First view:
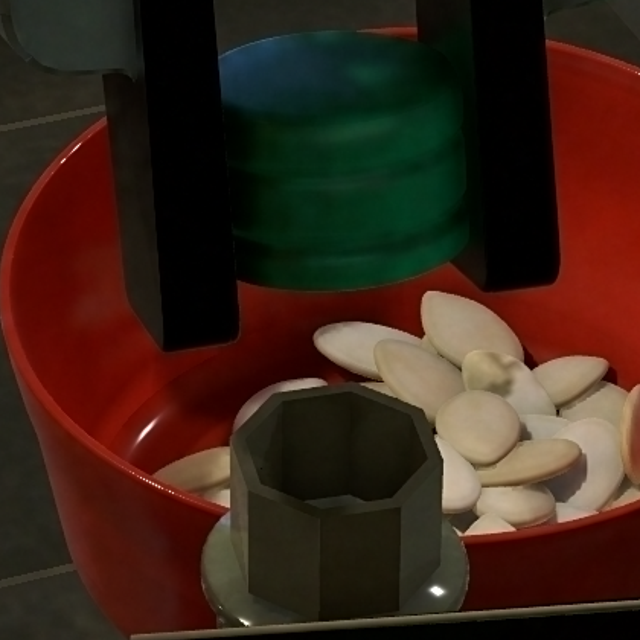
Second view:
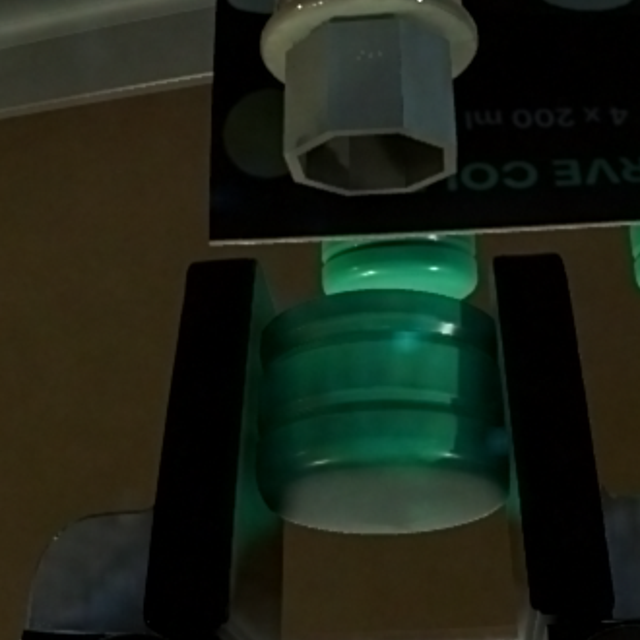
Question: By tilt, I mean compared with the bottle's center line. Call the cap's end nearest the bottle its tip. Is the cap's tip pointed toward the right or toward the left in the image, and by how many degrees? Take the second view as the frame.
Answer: Toward the right, 2°
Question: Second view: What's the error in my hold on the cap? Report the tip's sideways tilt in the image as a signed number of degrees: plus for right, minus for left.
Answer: 2°
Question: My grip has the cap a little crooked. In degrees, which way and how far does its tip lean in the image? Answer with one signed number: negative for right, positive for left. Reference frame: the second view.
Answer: -2°
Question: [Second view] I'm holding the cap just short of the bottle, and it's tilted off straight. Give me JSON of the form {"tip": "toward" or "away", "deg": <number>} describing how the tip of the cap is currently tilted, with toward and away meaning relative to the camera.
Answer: {"tip": "away", "deg": 15}
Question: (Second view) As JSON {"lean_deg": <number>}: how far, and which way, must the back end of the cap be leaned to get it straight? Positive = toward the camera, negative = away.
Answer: {"lean_deg": -15}
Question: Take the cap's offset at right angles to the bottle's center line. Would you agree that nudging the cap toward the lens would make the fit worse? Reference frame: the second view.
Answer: Yes
